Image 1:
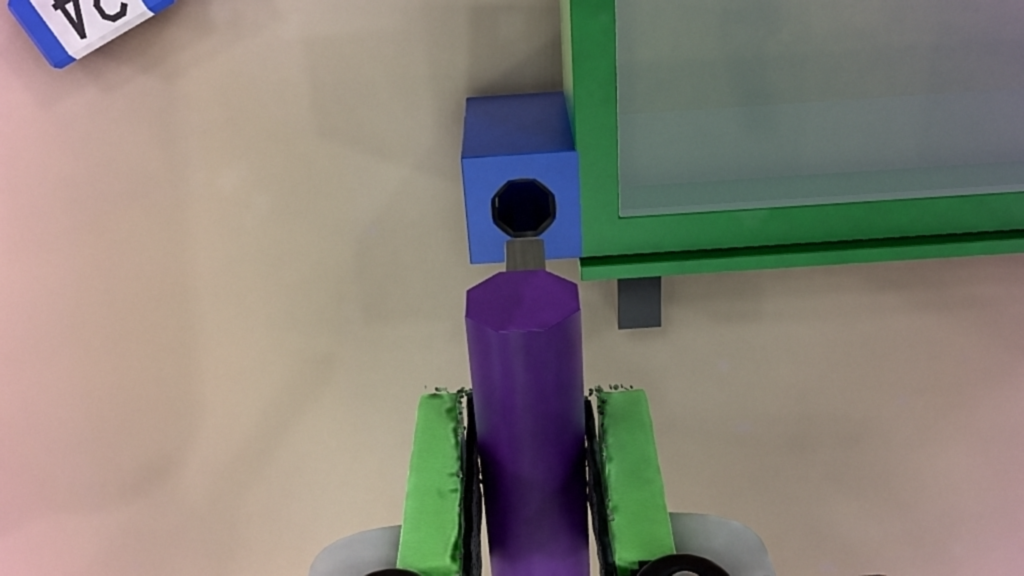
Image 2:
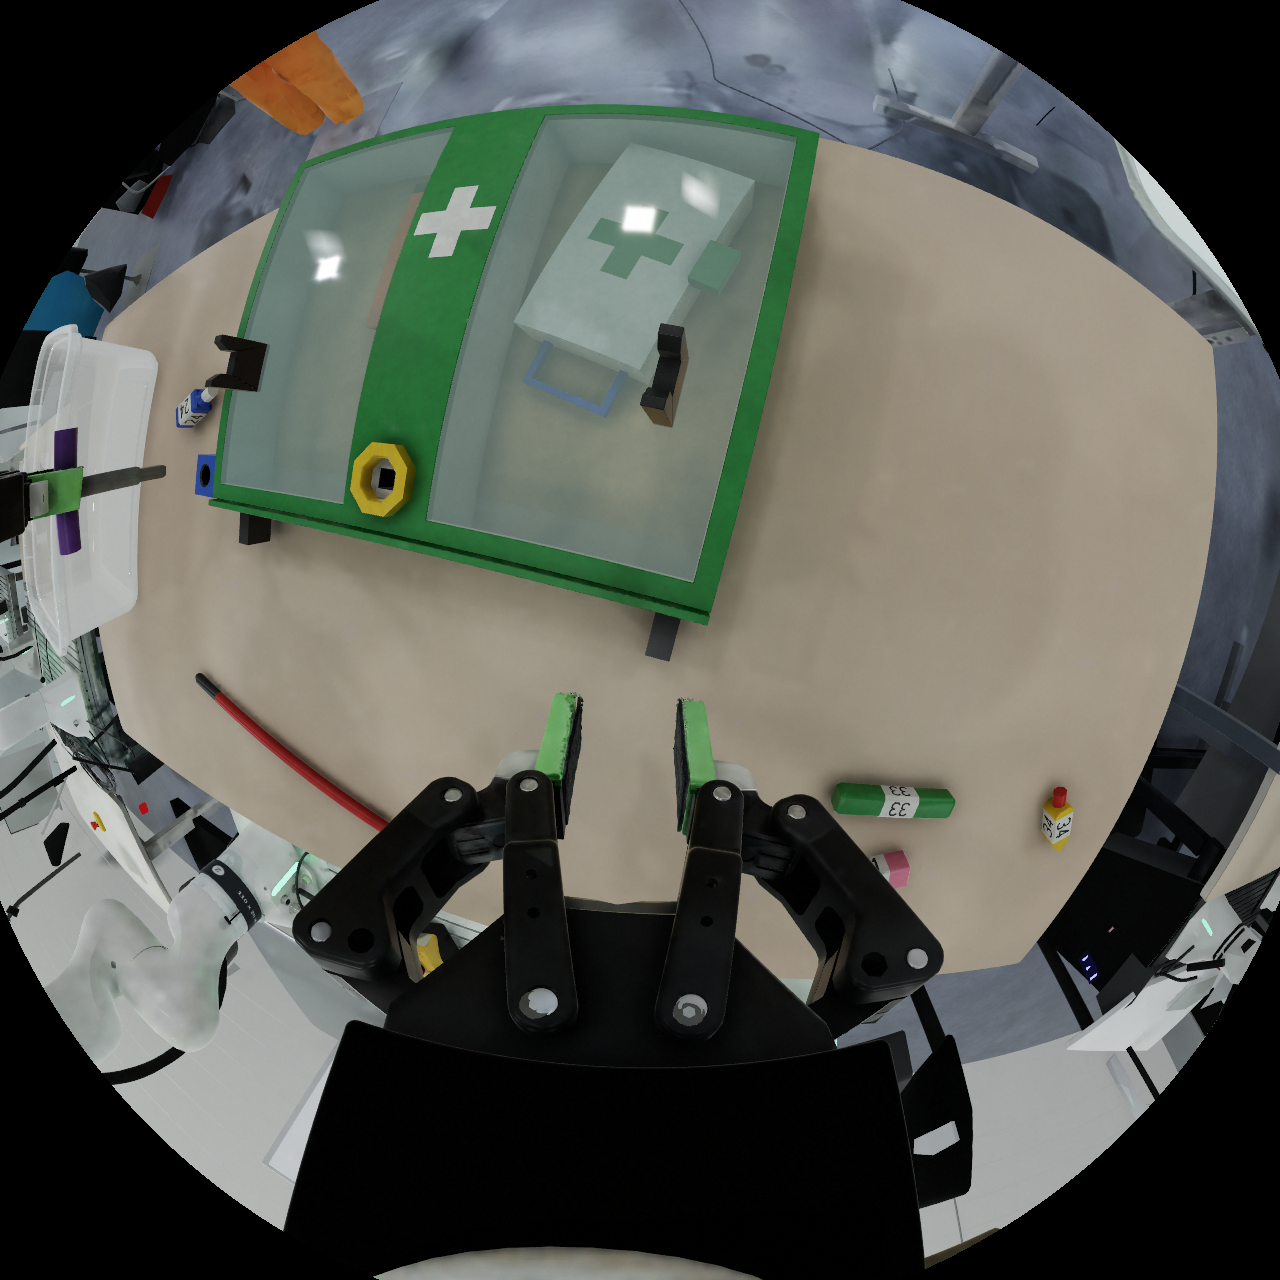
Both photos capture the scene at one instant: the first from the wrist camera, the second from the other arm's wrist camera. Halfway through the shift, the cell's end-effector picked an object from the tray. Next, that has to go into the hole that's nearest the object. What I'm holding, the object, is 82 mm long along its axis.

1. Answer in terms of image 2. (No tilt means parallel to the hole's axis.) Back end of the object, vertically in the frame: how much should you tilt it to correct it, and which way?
4°, up
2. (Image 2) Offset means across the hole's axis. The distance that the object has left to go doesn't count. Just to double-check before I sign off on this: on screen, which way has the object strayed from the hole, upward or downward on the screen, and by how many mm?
Upward, 5.3 mm
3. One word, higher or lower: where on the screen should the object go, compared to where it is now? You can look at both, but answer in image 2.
lower
